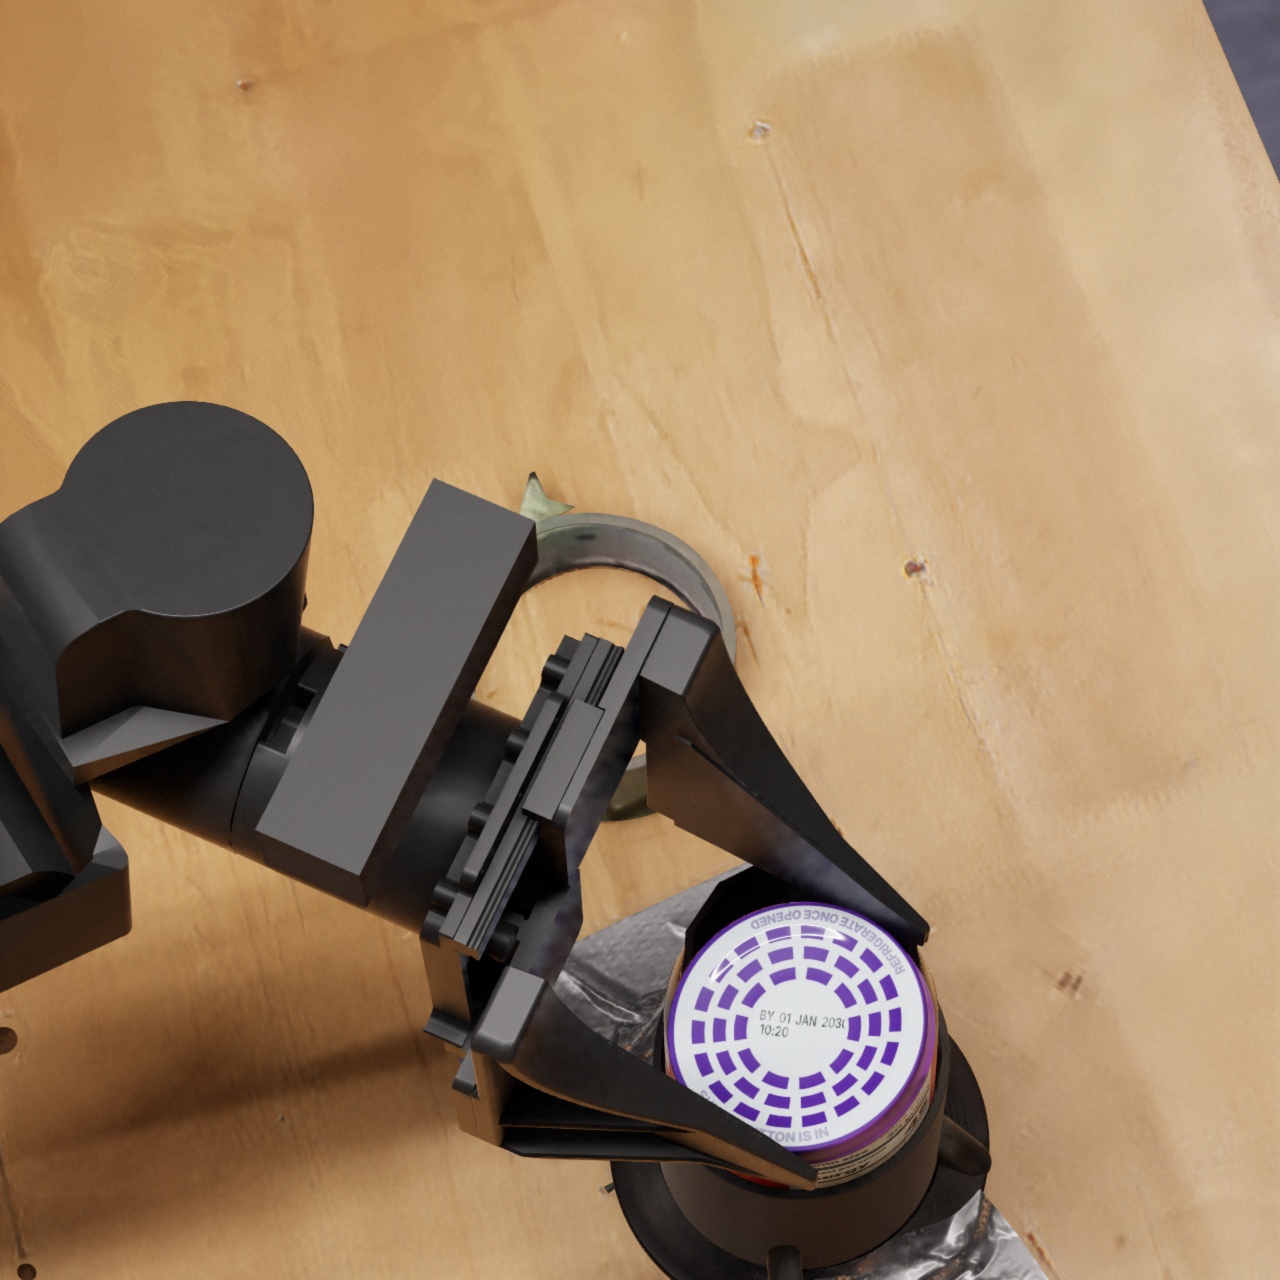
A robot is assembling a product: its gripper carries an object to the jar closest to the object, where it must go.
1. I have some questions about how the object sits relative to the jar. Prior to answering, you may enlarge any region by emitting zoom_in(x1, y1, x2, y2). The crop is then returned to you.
zoom_in(490, 600, 1170, 1280)
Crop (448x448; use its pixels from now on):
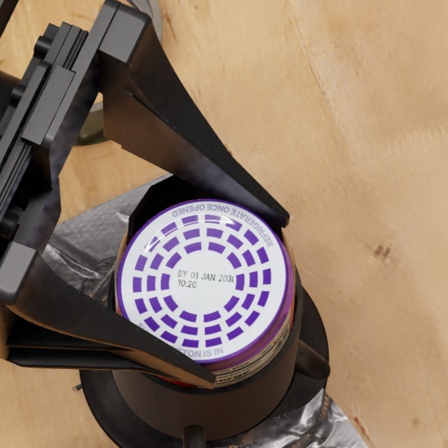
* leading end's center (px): (206, 288)
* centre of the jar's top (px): (204, 239)
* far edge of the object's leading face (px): (204, 205)
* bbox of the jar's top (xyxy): [127, 168, 281, 312]
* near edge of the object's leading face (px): (207, 373)
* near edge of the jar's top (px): (204, 313)
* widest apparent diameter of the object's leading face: 177 px
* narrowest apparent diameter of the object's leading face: 164 px
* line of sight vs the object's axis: 22°
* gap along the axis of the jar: 10.7 mm
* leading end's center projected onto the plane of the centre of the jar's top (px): (206, 298)
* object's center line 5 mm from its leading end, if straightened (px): (206, 283)
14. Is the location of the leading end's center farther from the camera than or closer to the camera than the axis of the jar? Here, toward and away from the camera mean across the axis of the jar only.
closer
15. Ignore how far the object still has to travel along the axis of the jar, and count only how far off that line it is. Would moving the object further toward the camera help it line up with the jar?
No
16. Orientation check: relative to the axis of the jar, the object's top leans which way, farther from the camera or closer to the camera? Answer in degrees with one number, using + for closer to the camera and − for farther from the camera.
+2
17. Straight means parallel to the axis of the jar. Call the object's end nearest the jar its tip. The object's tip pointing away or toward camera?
away
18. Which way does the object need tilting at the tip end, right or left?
Left
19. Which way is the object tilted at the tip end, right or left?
Right
